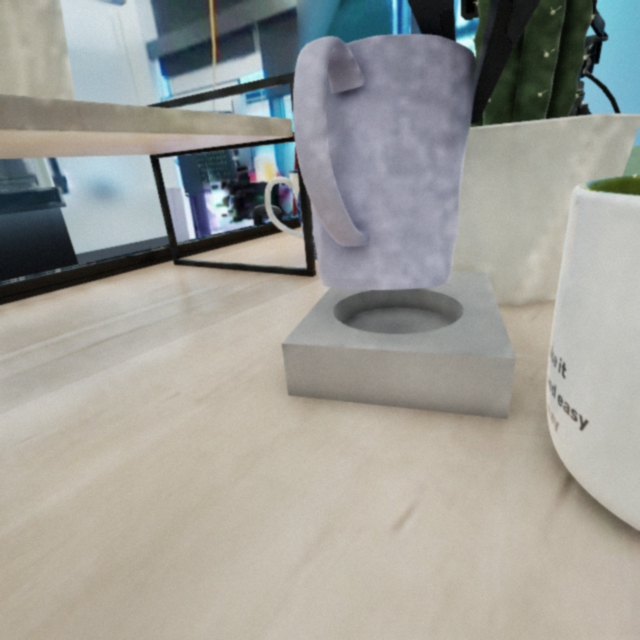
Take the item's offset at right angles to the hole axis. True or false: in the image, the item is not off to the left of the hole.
False

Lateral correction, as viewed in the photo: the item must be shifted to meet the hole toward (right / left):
Right

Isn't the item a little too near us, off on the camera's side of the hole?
Yes

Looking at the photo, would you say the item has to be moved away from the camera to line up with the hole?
Yes

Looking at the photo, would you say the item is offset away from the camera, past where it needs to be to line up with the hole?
No

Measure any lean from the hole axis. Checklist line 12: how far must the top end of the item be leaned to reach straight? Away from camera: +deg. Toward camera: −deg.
-10.8°
